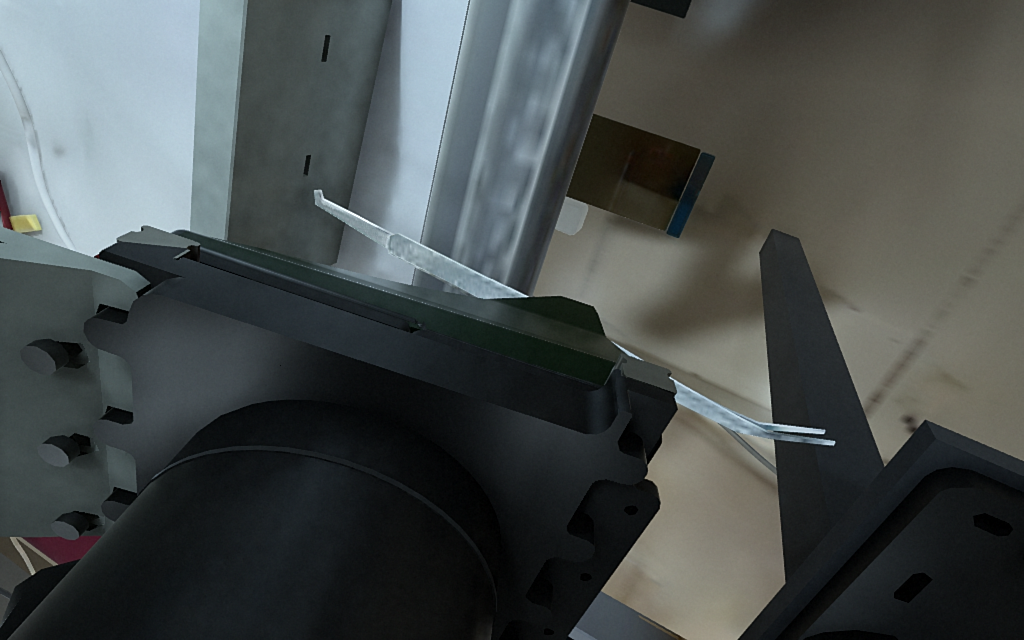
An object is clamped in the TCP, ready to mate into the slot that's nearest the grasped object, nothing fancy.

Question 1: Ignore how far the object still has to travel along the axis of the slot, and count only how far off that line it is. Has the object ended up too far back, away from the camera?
Yes
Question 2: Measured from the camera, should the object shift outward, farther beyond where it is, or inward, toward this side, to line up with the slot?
Inward
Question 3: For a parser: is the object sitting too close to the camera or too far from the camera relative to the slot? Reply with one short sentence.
It is too far from the camera.
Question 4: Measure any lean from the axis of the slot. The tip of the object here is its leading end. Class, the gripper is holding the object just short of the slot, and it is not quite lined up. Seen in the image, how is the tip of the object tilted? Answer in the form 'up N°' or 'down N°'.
down 1.8°
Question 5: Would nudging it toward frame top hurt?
No
